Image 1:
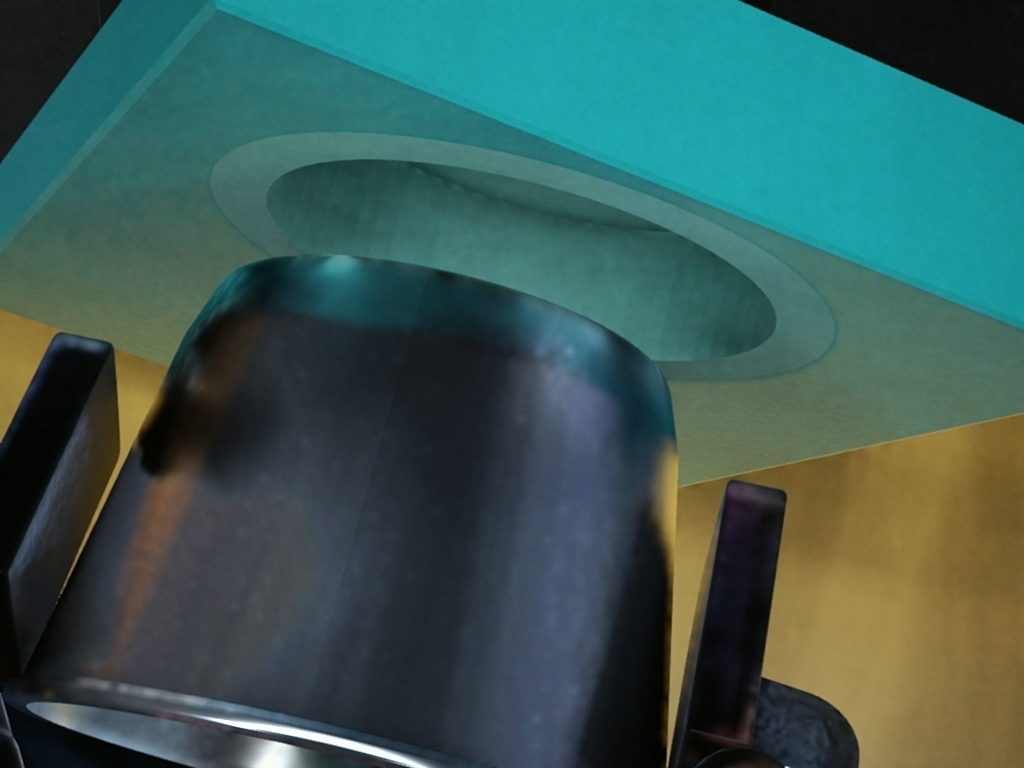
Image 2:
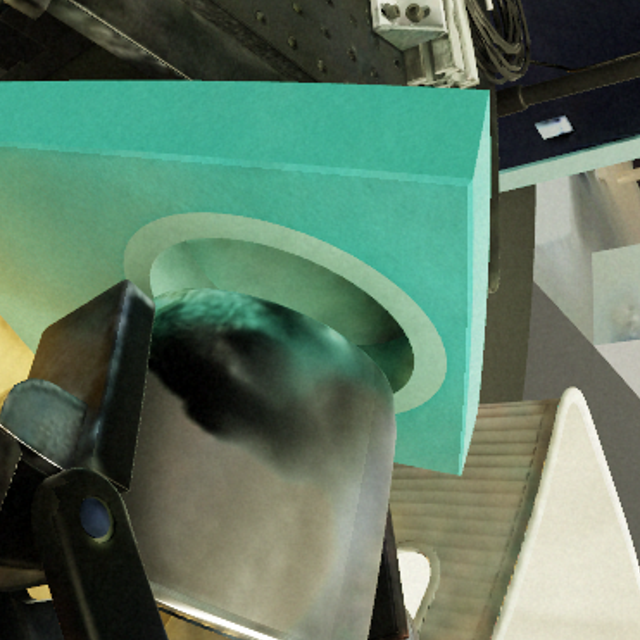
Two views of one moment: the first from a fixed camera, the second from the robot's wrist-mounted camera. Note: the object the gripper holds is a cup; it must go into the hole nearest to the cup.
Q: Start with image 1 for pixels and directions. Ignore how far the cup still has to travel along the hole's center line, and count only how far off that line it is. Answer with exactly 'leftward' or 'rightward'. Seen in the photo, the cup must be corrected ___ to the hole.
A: rightward
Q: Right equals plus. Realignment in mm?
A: 7 mm
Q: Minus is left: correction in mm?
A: 7 mm
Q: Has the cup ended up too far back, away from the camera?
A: No
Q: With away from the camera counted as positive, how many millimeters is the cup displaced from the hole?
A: -7 mm
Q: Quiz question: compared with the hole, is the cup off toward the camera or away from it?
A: Toward it
